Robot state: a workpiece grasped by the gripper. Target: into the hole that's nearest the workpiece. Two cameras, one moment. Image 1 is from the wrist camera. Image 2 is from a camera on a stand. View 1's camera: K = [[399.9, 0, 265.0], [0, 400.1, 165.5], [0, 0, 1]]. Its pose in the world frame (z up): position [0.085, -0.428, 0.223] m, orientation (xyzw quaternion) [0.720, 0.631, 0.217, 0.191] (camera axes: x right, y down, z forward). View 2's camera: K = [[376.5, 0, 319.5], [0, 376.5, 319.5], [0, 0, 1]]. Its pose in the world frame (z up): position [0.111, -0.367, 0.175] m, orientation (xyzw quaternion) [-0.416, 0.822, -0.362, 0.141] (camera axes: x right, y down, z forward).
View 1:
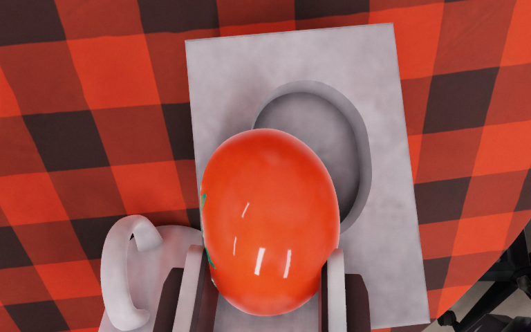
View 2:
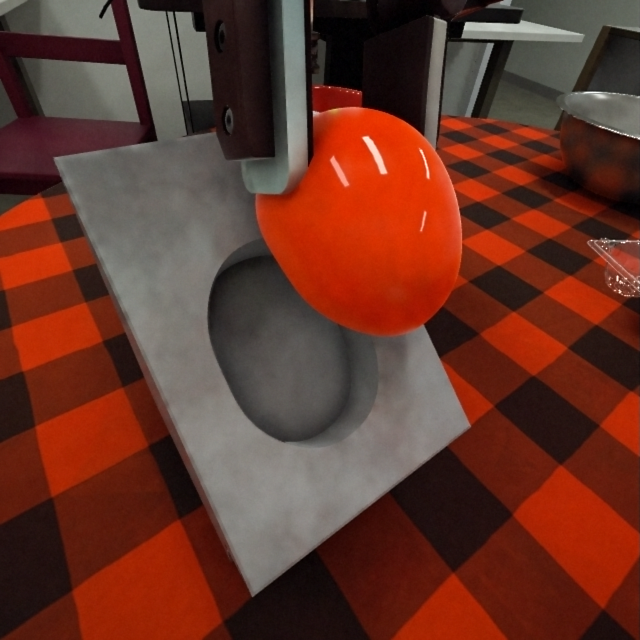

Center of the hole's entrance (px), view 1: (310, 159)
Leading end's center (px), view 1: (268, 218)
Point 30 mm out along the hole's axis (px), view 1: (324, 150)
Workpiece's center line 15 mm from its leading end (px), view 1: (272, 233)
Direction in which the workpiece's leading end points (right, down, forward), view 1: [-0.07, -0.16, 0.98]
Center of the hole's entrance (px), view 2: (298, 339)
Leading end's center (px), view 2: (348, 236)
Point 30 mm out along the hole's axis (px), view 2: (348, 318)
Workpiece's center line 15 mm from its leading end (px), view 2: (370, 197)
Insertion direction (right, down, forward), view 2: [-0.40, 0.19, 0.90]
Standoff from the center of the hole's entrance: 16.8 mm
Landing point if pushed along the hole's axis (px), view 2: (323, 257)
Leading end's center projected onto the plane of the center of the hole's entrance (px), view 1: (267, 216)

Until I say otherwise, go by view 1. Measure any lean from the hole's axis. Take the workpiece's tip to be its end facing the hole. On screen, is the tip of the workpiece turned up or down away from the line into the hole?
up

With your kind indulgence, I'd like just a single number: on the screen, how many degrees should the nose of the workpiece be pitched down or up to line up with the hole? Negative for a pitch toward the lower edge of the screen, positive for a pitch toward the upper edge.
-14°

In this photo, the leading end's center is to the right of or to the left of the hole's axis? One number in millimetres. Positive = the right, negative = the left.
-16.5

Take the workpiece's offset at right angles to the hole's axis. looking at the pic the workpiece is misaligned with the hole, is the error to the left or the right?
to the left

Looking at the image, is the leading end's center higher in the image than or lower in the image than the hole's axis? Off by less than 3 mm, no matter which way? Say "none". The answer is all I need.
Lower

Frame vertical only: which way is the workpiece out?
Toward the bottom
